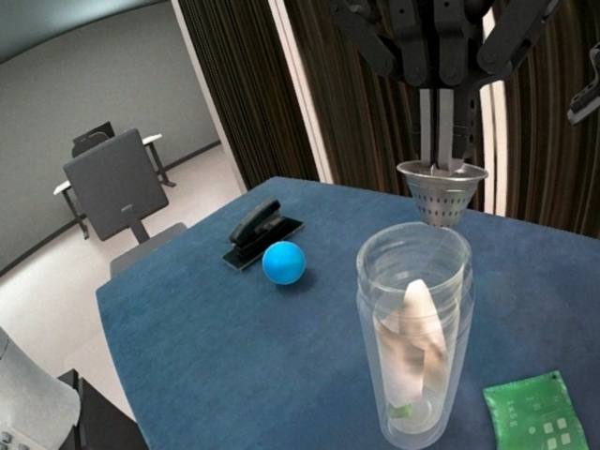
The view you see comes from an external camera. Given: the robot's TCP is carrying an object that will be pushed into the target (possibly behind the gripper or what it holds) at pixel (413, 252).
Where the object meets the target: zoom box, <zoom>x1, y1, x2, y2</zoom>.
<zoom>320, 90, 580, 350</zoom>
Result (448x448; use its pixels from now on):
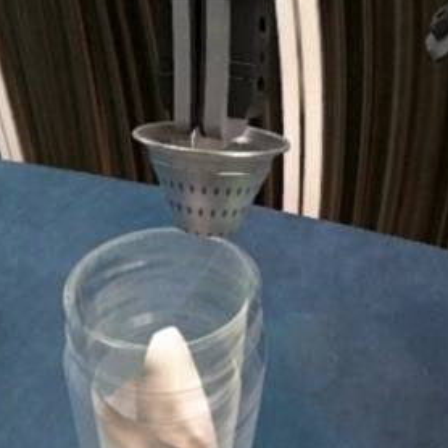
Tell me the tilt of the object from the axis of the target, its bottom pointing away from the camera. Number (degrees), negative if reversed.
-12
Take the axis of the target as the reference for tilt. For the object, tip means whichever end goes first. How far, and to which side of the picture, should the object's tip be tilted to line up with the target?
8° to the right
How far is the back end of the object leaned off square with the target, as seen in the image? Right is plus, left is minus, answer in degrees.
8°
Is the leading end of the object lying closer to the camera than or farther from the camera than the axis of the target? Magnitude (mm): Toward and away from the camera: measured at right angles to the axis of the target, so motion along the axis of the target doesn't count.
farther, 22 mm
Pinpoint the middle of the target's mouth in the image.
(161, 280)
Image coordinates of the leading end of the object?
(205, 224)
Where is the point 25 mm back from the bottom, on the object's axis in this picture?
(211, 142)
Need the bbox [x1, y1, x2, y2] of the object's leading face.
[171, 213, 239, 238]
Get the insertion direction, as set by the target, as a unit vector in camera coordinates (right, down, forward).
[0.26, 0.84, 0.48]
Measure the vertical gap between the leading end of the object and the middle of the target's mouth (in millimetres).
3 mm
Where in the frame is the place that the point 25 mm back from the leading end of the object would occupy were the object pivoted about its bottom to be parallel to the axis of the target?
(201, 148)
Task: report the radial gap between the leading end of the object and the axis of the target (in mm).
26 mm
